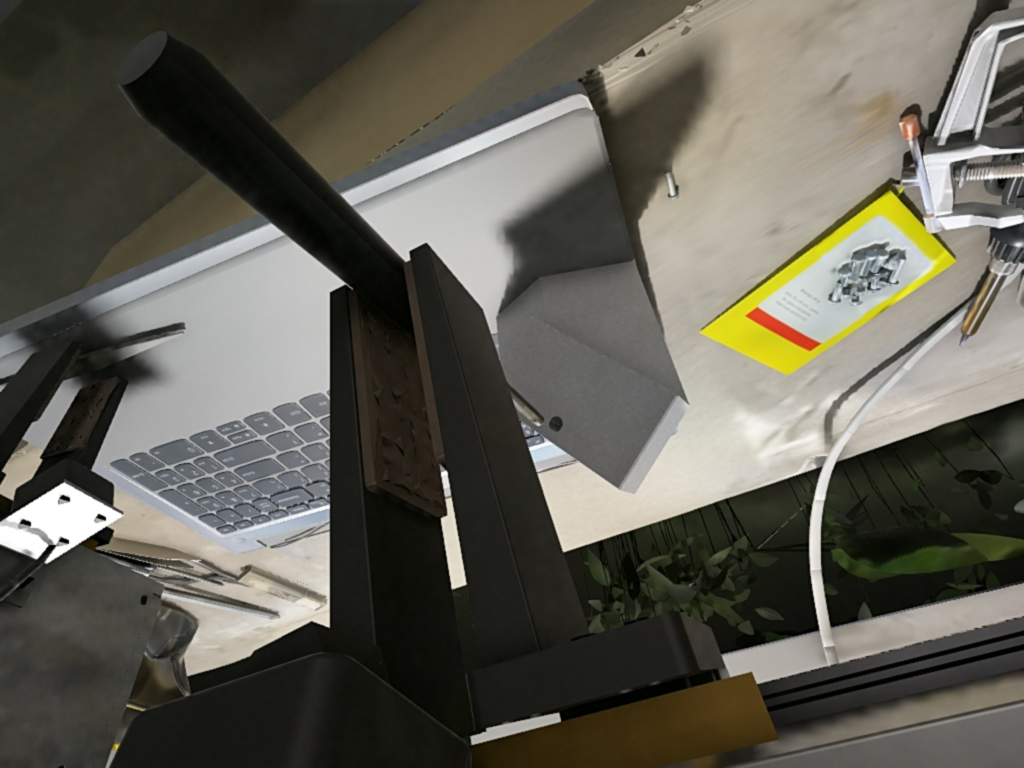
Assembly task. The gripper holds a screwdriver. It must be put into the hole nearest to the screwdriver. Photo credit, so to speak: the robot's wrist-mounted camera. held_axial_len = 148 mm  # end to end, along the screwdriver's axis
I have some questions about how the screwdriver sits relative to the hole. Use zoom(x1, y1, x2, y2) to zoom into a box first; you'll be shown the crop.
zoom(470, 340, 630, 500)
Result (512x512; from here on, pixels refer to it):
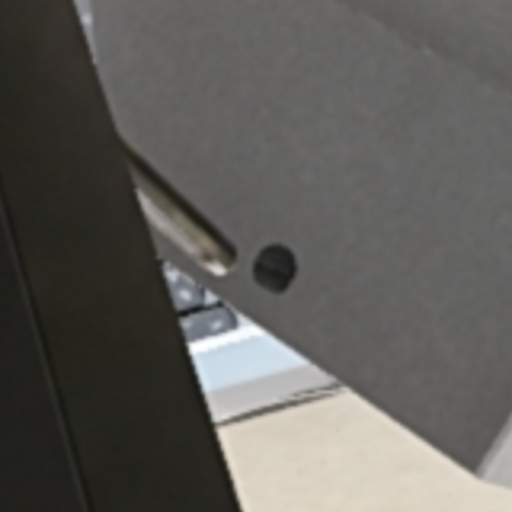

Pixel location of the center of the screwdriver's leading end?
x=234, y=269

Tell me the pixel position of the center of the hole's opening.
x=275, y=269

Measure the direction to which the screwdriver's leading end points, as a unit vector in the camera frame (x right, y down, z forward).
[0.39, 0.38, 0.84]

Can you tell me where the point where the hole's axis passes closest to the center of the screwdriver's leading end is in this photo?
x=193, y=233

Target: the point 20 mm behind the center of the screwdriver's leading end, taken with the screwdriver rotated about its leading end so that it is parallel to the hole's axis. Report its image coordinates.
x=144, y=231

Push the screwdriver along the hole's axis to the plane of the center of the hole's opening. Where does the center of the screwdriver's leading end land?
x=314, y=303

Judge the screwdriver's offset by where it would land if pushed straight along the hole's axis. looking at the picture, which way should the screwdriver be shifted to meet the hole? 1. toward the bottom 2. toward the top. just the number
2

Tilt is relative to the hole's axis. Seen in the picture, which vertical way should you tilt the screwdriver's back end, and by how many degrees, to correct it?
Down, 9°

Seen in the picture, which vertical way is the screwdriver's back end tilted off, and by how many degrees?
Up, 9°

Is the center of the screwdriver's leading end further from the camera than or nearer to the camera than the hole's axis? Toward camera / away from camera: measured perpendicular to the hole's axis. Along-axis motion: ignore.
Nearer

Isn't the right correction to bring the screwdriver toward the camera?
No
